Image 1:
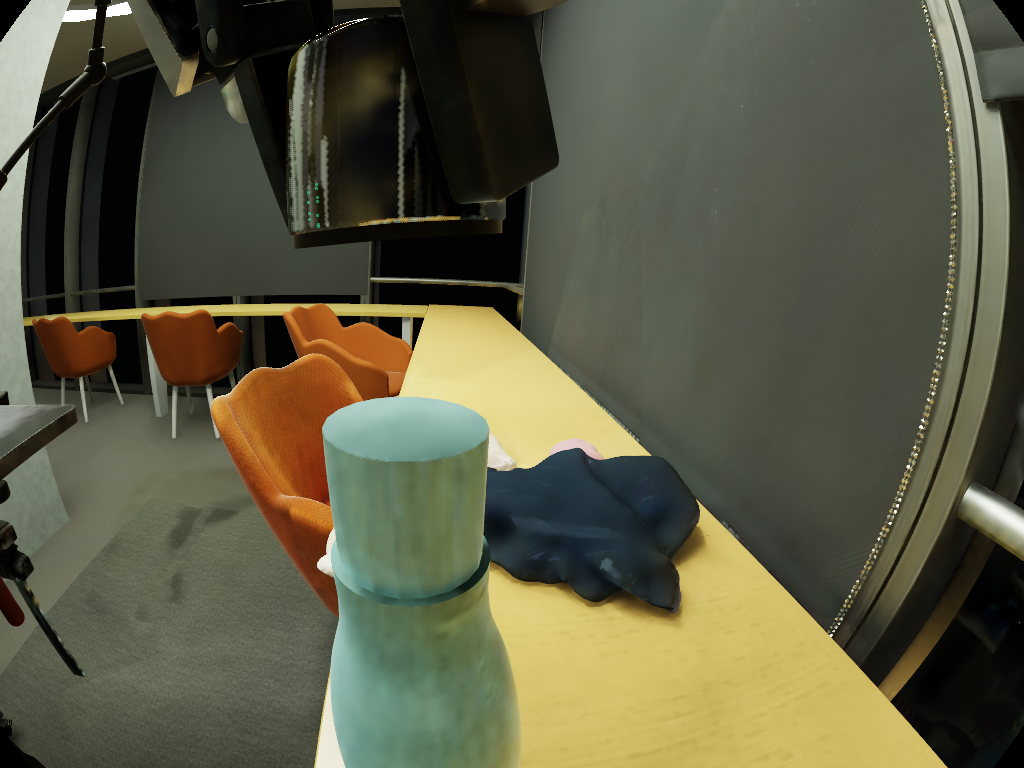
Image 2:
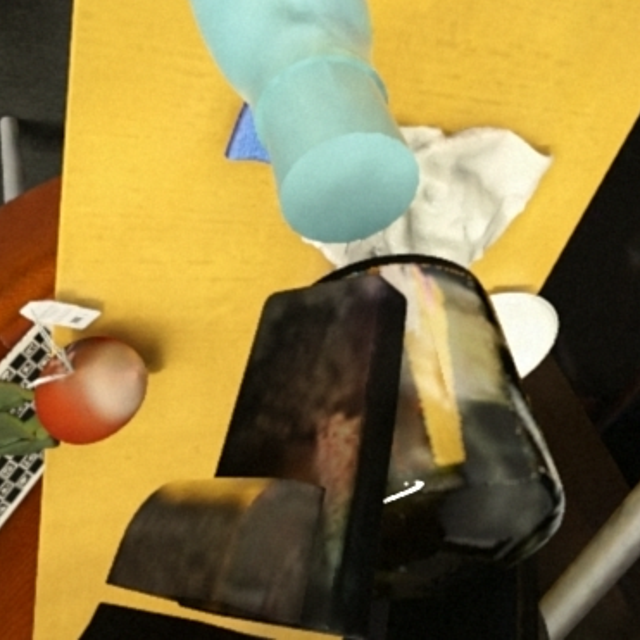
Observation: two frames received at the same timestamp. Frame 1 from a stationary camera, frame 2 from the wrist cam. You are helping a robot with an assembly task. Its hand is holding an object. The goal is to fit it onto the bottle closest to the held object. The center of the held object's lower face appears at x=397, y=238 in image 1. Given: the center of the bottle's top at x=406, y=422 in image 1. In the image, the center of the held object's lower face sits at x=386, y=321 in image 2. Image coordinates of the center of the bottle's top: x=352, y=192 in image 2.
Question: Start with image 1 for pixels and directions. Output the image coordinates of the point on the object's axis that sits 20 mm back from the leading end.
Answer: x=395, y=127

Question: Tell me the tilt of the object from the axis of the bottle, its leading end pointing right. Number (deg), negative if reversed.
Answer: 6

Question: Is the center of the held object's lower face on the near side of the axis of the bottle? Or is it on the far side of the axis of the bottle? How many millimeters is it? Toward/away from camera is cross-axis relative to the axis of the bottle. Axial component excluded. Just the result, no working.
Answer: 1 mm to the near side

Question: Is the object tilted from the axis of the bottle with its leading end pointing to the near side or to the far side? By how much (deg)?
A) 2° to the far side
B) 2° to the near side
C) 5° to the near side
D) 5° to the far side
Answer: D

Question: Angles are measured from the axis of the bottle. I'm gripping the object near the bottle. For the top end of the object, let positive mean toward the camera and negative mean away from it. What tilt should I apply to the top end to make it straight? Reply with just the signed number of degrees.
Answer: -5

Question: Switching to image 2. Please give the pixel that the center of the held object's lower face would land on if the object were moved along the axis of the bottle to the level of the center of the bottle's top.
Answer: x=341, y=195

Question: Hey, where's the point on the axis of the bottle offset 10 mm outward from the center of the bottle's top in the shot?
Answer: x=363, y=223

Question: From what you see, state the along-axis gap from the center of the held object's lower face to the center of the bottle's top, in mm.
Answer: 34

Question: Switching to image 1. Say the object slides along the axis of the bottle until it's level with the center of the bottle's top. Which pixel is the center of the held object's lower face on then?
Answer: x=394, y=423

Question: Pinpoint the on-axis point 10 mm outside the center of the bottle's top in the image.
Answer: x=406, y=371

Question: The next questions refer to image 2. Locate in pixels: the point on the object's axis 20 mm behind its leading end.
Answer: x=409, y=442

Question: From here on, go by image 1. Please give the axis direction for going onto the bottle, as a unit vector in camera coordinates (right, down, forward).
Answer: [-0.07, 0.96, 0.27]

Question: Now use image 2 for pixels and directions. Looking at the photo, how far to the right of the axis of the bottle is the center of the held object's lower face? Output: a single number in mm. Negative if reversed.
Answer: -2

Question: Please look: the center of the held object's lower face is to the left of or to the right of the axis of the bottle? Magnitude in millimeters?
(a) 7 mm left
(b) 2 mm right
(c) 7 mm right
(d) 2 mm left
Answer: d
